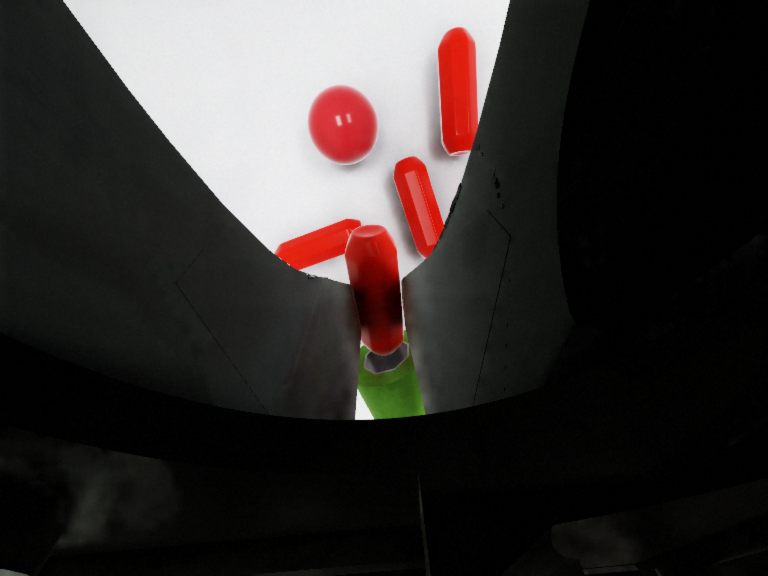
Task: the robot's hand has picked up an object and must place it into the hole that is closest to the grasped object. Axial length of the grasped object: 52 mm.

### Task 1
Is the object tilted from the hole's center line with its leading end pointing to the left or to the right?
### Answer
left

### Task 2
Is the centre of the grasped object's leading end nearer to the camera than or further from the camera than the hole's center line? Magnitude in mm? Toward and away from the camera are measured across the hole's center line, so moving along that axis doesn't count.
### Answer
further, 3.5 mm

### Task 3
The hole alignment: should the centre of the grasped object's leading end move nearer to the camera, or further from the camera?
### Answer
nearer

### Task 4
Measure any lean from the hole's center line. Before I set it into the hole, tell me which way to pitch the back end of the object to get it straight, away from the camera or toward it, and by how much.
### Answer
Away from the camera by 13°

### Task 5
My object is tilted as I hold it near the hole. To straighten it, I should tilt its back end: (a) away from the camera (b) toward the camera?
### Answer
a
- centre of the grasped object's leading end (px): (384, 345)
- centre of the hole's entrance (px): (386, 355)
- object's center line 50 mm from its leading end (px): (369, 236)
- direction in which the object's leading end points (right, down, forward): [0.10, 0.82, 0.57]
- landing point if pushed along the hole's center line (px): (386, 349)
